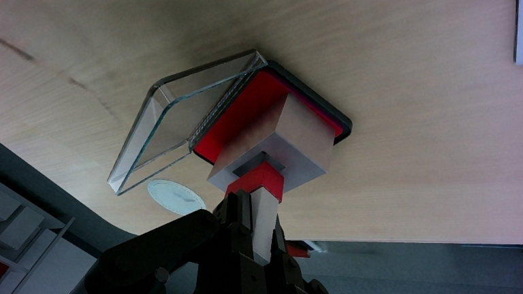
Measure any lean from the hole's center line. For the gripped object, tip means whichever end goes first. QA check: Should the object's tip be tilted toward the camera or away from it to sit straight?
The tip should be tilted 13° toward the camera.
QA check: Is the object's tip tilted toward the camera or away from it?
The tip is tilted 13° away from the camera.
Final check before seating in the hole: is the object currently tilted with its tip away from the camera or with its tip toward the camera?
It is tilted with its tip 13° away from the camera.
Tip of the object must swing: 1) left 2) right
2
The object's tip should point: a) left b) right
b
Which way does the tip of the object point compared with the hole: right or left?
Left
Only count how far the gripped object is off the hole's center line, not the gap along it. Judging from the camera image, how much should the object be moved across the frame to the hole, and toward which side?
1.4 mm toward the left
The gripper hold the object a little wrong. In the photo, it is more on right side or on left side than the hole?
Right side
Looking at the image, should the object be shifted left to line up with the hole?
Yes
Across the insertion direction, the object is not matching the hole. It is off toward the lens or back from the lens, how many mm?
Back from the lens, 5.6 mm.
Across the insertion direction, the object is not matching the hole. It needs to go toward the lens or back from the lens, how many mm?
Toward the lens, 5.6 mm.
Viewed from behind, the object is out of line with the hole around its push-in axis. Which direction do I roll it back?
Counterclockwise
